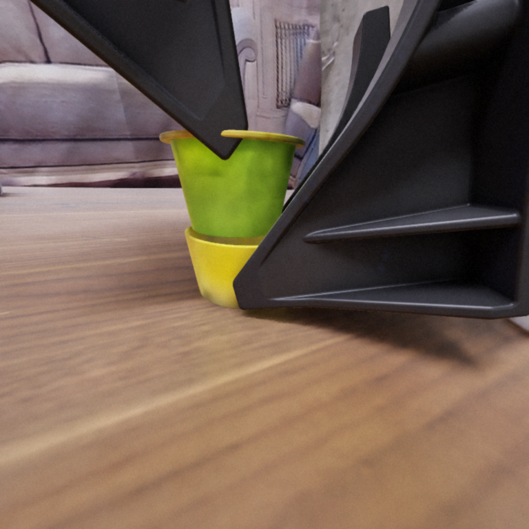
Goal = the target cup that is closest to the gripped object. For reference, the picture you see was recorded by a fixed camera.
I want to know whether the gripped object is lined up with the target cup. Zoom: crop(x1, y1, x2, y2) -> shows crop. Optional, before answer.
crop(140, 110, 350, 320)
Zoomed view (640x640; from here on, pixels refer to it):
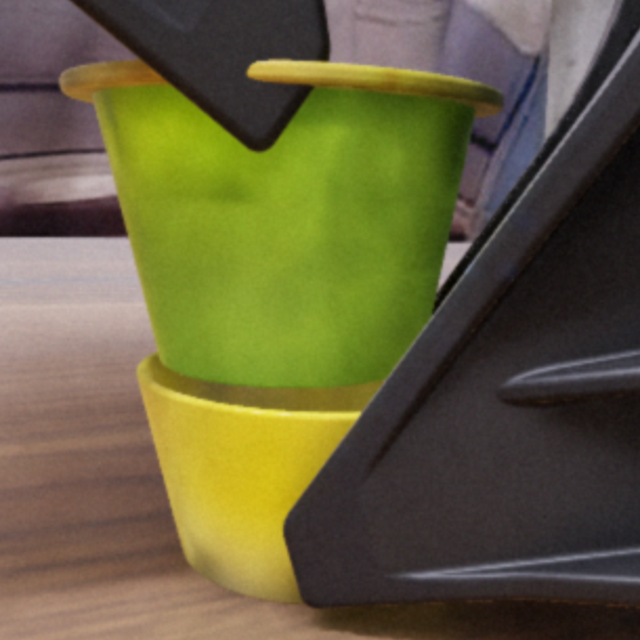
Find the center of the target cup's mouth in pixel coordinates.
(321, 365)
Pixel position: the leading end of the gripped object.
(293, 354)
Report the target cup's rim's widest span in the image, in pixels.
342 px
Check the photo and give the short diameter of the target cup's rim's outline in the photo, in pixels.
81 px
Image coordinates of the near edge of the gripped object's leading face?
(290, 390)
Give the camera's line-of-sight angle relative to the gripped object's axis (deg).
77°
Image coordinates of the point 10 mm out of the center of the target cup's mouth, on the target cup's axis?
(322, 296)
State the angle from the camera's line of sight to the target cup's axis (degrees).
77°
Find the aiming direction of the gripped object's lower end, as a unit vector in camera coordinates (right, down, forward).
[-0.03, 0.93, 0.37]
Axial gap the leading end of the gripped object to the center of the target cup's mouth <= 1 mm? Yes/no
Yes
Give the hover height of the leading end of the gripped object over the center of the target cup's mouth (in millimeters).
0.7 mm
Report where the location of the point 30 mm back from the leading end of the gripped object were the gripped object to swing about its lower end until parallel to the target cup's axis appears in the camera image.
(294, 136)
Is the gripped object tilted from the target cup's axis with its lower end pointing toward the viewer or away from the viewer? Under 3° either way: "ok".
ok
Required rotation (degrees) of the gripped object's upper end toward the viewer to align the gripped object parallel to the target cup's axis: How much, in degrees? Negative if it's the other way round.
0
